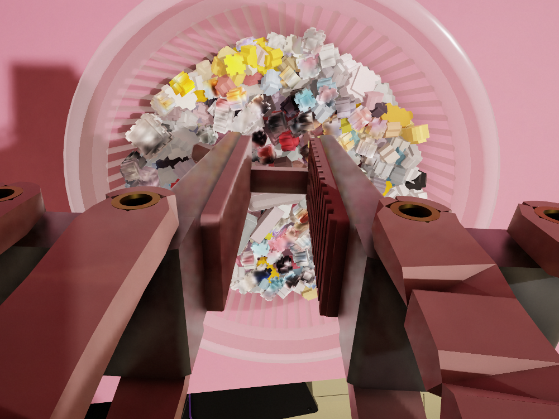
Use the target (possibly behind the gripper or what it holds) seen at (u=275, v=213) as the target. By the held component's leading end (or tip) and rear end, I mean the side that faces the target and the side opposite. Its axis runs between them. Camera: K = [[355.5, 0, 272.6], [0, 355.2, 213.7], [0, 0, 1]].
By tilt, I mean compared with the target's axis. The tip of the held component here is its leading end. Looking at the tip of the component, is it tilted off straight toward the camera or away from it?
Away

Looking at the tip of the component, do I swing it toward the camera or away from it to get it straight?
Toward

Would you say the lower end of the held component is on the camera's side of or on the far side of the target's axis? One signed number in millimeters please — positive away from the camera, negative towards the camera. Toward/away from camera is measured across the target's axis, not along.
-19.0

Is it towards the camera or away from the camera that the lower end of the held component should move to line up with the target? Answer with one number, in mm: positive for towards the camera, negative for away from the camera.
-19.0
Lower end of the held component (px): (278, 178)
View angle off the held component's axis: 13 deg

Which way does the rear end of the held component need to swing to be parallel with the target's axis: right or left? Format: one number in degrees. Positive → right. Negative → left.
-1
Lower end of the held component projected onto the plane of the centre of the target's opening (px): (280, 165)
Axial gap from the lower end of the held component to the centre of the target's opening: 13.2 mm
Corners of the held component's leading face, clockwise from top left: (247, 165), (311, 167), (309, 190), (247, 188)
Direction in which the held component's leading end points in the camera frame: [0.03, -0.31, 0.95]
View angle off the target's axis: 26 deg
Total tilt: 8 deg
